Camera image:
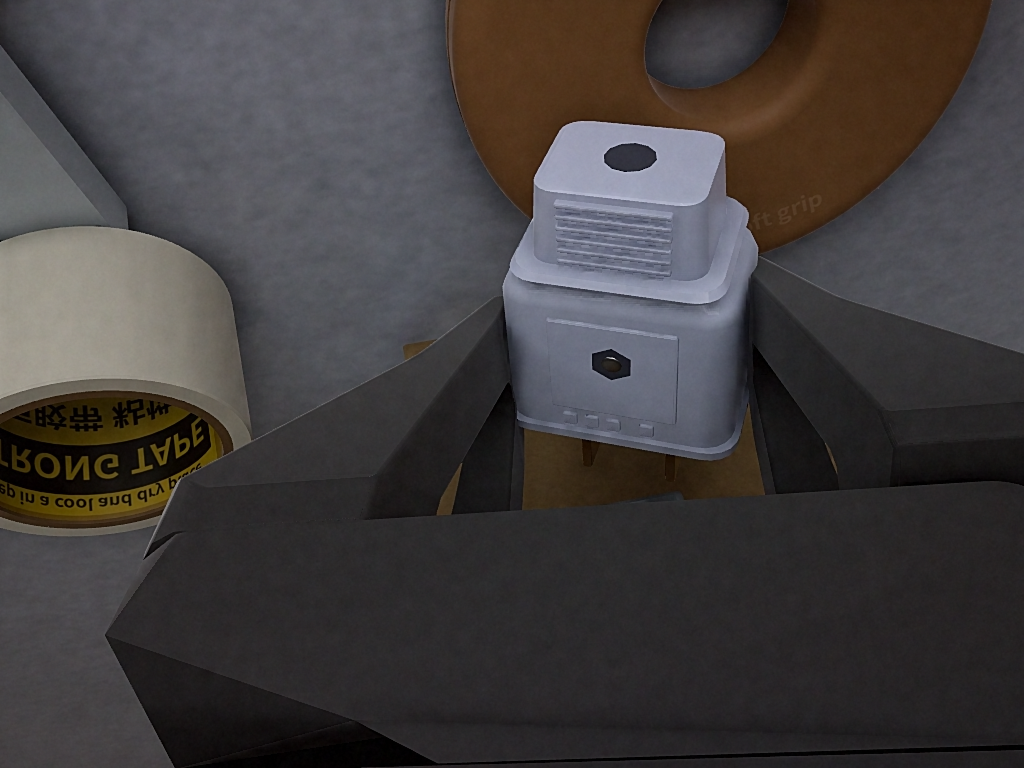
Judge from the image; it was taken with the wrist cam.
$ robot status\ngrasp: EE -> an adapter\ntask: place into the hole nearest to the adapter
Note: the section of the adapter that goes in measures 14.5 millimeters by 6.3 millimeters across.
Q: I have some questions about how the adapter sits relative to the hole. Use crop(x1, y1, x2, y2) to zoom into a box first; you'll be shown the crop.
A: crop(160, 100, 760, 700)
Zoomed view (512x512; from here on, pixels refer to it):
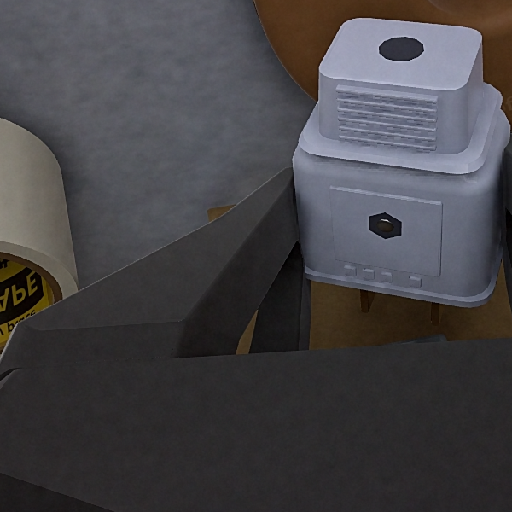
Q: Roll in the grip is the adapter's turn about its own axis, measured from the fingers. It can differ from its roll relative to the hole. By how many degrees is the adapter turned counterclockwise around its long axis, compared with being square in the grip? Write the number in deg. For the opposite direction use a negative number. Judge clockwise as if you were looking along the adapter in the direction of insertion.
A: -16
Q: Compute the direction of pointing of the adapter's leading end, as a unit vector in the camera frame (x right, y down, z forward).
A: [0.08, 0.72, 0.68]
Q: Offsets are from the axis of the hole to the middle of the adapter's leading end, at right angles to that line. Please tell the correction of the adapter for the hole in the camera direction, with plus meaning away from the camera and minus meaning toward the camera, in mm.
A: -3.2 mm
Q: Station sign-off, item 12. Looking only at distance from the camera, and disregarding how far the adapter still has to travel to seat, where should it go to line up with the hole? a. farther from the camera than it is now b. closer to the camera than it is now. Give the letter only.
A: b
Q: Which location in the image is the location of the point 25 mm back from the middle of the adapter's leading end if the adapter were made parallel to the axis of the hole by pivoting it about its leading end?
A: [404, 202]
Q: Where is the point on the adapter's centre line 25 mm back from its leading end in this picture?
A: [402, 205]
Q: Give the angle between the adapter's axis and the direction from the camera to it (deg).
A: 42
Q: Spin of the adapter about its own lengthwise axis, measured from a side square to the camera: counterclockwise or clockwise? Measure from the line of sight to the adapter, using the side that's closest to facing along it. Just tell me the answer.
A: clockwise
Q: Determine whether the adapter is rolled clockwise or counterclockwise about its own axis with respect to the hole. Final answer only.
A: clockwise
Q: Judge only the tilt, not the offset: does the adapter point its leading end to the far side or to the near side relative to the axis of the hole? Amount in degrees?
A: 2° to the far side
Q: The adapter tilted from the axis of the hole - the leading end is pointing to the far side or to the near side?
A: far side
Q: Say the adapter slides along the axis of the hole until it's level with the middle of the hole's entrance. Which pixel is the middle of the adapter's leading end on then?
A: [402, 349]
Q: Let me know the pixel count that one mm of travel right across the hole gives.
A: 5.3
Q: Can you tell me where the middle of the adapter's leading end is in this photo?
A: [403, 307]
